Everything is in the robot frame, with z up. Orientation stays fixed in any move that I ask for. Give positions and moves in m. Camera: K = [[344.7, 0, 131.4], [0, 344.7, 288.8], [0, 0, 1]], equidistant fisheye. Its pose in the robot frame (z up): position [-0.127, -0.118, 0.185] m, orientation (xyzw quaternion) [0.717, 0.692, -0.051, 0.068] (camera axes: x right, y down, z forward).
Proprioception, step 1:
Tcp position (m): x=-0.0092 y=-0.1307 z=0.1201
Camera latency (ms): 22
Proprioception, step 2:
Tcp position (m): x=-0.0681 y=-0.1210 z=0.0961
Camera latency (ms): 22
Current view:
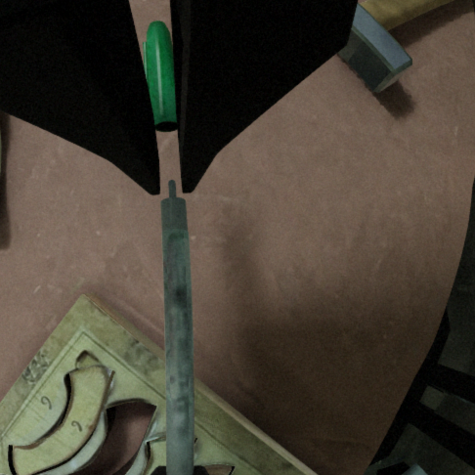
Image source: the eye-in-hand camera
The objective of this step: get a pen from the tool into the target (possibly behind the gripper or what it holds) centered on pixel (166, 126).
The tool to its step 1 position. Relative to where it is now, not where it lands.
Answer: x=0.0589 y=-0.0097 z=0.0240
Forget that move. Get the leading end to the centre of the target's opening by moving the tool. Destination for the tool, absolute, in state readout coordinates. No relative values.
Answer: x=-0.0891 y=-0.1216 z=0.0886
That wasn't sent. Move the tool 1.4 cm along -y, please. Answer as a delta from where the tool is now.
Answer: x=0.0000 y=-0.0140 z=0.0000
